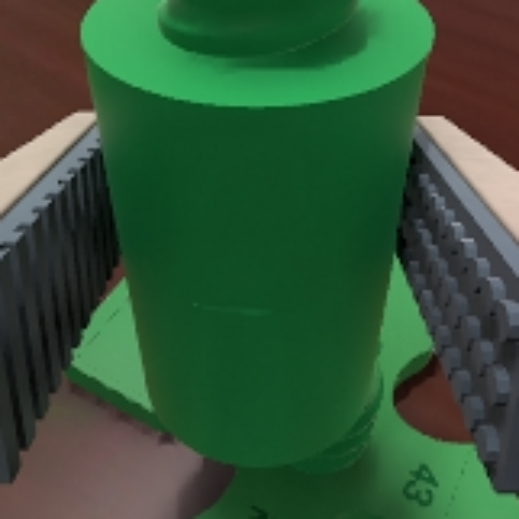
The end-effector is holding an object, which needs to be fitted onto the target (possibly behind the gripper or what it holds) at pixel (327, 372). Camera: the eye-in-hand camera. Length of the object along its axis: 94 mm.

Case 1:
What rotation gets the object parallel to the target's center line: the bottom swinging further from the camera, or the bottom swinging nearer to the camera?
further
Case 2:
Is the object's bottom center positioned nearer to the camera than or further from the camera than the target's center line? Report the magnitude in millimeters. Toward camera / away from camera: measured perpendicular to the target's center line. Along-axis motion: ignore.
nearer, 6.4 mm
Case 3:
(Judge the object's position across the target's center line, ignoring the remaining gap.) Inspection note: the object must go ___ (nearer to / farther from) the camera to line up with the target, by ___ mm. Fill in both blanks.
Farther from, 6.4 mm
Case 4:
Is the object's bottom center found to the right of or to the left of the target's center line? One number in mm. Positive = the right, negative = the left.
-13.4
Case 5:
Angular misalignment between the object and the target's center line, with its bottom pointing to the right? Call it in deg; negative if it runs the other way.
2
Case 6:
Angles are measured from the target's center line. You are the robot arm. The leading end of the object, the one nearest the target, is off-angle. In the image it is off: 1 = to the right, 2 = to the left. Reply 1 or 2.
1
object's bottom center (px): (258, 363)
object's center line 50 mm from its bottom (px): (258, 136)
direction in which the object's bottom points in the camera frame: [0.00, 0.75, 0.66]
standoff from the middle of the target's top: 11.5 mm
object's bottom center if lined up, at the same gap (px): (332, 343)
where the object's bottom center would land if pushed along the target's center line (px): (258, 392)
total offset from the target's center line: 14.9 mm
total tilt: 9°
